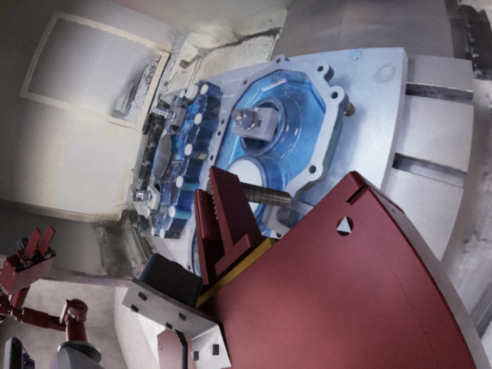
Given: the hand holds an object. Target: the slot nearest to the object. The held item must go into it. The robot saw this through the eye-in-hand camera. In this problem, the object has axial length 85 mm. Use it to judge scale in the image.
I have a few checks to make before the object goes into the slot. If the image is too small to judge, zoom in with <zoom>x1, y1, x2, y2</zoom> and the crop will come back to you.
<zoom>230, 120, 360, 250</zoom>
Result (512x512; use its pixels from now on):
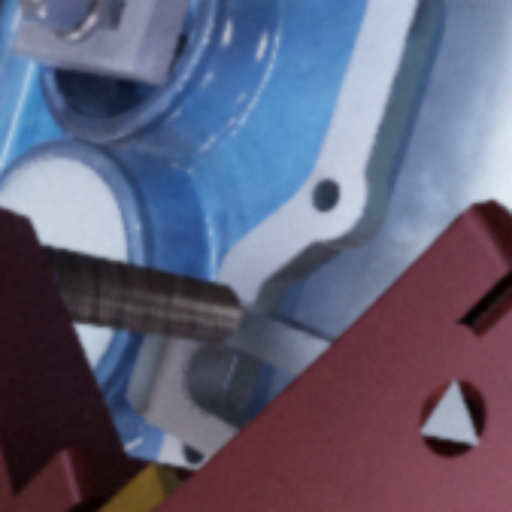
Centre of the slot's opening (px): (254,397)
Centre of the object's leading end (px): (216,313)
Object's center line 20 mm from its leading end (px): (163,303)
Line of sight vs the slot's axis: 36°
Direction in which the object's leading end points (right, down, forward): [0.74, 0.16, 0.66]
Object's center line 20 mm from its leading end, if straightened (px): (163,302)
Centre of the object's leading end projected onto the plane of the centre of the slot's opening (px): (246,319)
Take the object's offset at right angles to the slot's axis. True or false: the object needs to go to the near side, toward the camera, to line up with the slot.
True
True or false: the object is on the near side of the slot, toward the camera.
False
